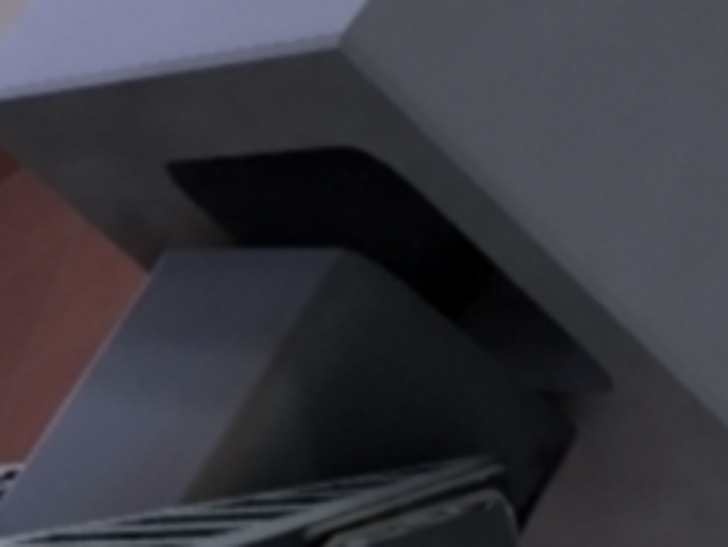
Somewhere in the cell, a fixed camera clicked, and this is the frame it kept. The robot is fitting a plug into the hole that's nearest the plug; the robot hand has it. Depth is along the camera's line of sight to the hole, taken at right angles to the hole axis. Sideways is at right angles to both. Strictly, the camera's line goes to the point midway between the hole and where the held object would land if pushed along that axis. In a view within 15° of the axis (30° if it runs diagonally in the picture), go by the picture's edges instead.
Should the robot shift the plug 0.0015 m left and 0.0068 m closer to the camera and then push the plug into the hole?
No. Tilt the plug's rear end 4° left, pivoting on its leading end. Then make that move, and push it straight in.

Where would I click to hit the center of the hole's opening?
(382, 274)

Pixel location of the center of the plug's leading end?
(367, 342)

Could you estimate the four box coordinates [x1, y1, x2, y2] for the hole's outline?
[149, 142, 633, 395]

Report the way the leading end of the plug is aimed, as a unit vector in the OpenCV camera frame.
[0.46, -0.84, 0.29]

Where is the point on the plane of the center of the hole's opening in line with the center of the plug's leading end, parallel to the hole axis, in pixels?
(383, 320)
